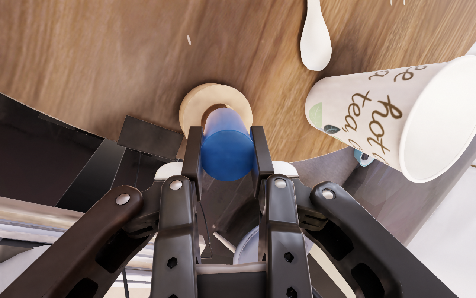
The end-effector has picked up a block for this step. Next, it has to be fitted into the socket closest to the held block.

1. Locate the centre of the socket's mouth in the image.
(219, 122)

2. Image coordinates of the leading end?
(224, 126)

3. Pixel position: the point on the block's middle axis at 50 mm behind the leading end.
(227, 150)

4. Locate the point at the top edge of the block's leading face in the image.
(223, 107)

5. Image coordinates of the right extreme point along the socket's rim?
(237, 121)

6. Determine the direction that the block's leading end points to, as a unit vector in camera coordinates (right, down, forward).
[-0.10, -0.37, 0.92]

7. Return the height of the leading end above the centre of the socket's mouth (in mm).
12.4 mm

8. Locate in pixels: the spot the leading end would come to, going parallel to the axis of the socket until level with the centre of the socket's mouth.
(219, 122)

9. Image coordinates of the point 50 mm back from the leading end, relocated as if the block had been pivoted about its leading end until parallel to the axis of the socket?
(250, 146)

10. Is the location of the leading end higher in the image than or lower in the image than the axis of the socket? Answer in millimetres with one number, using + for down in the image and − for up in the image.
+0.1

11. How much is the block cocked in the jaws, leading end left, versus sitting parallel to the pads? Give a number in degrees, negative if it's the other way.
+1

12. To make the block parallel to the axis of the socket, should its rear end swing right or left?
right

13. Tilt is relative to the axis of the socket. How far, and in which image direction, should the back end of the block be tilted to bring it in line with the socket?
16° to the right

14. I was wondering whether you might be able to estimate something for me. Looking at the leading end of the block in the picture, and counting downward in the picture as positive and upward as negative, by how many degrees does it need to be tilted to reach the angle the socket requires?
+2°

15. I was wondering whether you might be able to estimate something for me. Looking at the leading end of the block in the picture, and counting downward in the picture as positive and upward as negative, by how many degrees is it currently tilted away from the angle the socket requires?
-2°

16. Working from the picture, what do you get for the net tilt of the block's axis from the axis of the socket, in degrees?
16°
